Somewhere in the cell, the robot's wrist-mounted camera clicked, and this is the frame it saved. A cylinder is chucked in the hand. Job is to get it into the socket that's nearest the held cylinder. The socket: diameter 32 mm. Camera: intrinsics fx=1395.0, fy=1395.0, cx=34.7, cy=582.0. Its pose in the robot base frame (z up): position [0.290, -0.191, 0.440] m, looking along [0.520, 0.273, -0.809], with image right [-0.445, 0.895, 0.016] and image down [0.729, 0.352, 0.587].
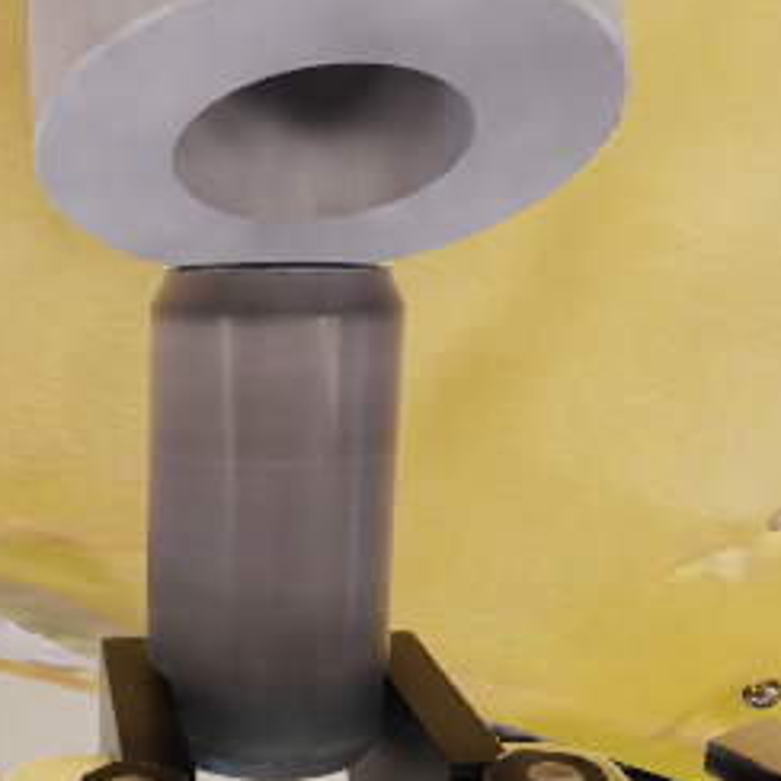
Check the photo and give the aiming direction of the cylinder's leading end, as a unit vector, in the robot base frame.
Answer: [-0.83, -0.43, -0.35]
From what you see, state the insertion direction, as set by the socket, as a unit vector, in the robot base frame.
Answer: [-0.58, -0.30, -0.76]
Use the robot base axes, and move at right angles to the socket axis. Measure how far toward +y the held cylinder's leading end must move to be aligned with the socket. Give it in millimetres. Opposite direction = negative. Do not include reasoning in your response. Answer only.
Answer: 4
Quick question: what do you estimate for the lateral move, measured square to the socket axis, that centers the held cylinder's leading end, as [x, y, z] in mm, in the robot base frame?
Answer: [-3.3, 4.3, 0.8]
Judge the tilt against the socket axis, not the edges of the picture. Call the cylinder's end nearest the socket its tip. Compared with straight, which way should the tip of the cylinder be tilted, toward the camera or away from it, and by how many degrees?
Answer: Away from the camera, 28°
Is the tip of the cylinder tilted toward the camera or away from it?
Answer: toward
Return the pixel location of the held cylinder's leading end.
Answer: (276, 267)
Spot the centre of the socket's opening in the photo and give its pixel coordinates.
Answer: (320, 150)
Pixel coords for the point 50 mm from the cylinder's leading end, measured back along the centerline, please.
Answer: (264, 708)
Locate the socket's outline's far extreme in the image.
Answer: (323, 219)
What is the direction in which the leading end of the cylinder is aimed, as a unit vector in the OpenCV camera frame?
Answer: [-0.02, -0.96, -0.27]
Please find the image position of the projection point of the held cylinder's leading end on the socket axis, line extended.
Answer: (329, 261)
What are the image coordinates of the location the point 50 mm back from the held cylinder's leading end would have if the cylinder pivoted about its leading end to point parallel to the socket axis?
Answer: (306, 735)
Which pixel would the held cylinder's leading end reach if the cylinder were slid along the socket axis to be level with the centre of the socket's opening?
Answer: (269, 157)
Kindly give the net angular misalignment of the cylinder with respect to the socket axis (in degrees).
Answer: 29°
